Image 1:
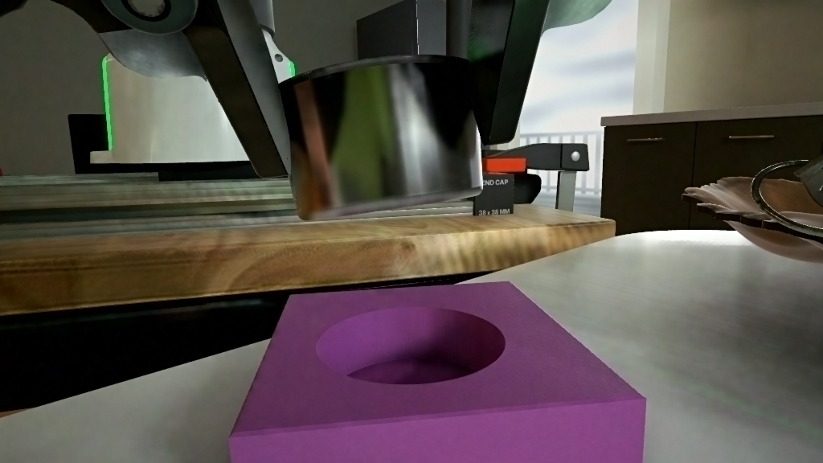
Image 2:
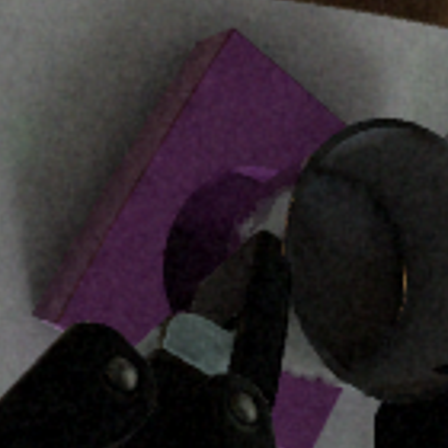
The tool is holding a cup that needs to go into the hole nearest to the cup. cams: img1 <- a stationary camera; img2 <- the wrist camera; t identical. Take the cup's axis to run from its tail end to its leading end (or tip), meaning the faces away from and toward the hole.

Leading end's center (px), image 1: (392, 208)
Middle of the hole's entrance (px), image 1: (410, 338)
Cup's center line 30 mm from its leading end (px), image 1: (374, 93)
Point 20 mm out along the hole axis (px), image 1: (408, 269)
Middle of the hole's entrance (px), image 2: (254, 265)
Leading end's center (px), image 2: (320, 273)
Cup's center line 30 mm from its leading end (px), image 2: (405, 259)
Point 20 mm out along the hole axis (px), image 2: (295, 270)
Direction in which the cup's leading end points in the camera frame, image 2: [-0.55, 0.04, 0.84]
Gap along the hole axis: 37.3 mm
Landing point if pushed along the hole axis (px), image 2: (238, 264)
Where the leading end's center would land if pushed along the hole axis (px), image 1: (396, 342)

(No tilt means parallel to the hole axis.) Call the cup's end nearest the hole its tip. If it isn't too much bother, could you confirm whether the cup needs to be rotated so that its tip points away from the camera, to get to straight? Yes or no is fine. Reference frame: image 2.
No

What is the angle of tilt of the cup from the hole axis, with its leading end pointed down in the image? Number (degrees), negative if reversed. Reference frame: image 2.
9

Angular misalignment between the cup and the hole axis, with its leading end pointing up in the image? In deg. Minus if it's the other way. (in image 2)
-9

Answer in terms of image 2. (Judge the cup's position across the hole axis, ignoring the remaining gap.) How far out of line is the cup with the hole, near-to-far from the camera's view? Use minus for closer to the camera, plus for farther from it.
-4.6 mm

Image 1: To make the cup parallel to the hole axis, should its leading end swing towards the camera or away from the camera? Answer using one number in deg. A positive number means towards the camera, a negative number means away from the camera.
-6

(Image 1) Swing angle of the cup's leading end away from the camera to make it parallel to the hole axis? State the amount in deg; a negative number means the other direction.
6
